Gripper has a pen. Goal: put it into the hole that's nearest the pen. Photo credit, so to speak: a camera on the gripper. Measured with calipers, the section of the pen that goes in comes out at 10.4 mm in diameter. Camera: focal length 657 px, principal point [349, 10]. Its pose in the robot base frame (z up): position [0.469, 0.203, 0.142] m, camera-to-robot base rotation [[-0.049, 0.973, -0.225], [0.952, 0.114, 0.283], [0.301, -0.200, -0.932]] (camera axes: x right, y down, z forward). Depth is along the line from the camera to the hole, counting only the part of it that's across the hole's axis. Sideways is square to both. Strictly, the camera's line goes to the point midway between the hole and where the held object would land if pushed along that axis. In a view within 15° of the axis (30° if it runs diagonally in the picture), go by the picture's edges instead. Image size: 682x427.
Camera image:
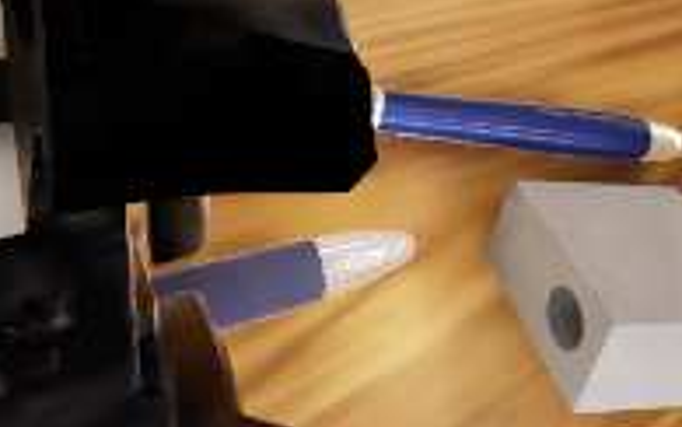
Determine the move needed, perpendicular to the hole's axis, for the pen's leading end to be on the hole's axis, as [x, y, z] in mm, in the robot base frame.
[12.7, 0.0, -0.8]
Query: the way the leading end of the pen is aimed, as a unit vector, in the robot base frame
[-0.23, 0.97, -0.06]
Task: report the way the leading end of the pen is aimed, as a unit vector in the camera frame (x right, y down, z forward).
[0.92, -0.10, 0.38]
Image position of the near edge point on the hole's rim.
[583, 319]
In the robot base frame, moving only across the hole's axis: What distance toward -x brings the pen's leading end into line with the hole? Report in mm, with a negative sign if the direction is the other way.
-13
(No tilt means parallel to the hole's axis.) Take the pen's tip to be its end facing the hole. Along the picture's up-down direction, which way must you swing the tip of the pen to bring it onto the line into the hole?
Downward
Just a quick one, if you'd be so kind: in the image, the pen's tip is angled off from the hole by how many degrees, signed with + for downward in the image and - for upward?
-13.5°
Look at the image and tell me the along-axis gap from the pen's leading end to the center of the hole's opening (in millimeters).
31
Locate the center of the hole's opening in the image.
[564, 318]
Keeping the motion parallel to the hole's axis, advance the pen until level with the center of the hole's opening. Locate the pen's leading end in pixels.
[565, 245]
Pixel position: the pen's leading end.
[409, 243]
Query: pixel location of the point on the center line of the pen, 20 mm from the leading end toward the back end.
[300, 272]
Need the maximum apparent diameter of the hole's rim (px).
67
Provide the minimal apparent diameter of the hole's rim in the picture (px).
35
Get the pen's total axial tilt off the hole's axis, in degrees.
13.6
